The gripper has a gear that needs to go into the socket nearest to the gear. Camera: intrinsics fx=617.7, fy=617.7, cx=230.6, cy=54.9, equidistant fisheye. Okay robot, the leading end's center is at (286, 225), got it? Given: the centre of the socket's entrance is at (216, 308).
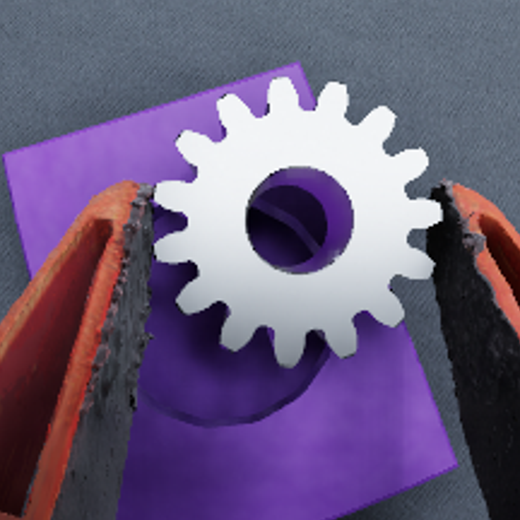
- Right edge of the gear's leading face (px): (400, 221)
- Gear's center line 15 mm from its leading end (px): (293, 222)
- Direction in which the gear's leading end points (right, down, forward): [0.01, 0.30, 0.95]
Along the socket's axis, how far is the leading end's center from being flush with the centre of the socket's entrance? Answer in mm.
Unclear when looking along the axis: about 2 to 15 mm. A side view would help.
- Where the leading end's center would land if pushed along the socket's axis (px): (283, 231)
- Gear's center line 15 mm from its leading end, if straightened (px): (293, 210)
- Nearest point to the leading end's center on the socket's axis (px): (214, 307)
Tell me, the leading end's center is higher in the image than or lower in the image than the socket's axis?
Higher
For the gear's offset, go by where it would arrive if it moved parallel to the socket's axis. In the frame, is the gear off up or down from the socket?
up
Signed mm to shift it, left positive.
12.8 mm
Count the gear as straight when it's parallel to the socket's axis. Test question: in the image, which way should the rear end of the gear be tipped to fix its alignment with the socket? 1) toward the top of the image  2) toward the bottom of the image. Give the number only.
1
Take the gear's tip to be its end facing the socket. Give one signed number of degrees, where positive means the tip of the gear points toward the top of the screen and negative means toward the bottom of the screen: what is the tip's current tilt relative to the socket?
8
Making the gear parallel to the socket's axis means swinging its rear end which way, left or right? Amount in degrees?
0°
